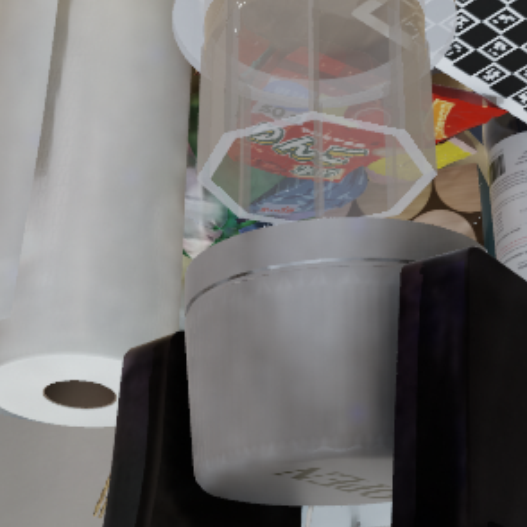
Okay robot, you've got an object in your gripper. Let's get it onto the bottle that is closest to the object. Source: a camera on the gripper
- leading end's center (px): (339, 274)
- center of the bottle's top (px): (317, 176)
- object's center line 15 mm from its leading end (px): (345, 420)
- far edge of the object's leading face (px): (338, 319)
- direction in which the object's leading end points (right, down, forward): [-0.05, -0.94, 0.34]
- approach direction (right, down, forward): [-0.03, -0.90, 0.44]
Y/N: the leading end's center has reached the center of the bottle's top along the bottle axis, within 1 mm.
no
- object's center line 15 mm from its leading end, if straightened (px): (342, 416)
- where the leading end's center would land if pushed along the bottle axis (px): (336, 165)
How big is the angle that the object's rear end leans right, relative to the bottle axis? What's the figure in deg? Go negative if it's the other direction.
1
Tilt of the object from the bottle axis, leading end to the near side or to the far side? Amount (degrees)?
6° to the near side
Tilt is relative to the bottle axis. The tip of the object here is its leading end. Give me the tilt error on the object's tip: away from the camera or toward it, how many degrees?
Toward the camera, 6°
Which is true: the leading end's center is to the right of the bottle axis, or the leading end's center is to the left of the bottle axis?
right
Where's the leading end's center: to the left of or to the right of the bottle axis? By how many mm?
2.1 mm right
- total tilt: 6°
